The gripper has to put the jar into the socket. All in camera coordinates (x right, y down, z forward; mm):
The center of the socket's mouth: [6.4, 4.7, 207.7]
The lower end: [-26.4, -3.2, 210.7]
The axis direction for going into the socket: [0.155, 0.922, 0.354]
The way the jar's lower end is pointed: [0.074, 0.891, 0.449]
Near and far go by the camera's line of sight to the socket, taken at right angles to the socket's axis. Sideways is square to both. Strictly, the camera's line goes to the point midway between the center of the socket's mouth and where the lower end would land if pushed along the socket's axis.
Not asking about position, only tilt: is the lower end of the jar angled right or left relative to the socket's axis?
left

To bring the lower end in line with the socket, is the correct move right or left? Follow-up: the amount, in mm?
right, 30.6 mm

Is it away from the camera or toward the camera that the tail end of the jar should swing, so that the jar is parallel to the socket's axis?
away

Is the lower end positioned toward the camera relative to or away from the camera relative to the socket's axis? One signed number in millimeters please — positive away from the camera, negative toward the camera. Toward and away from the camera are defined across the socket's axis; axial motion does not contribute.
9.1
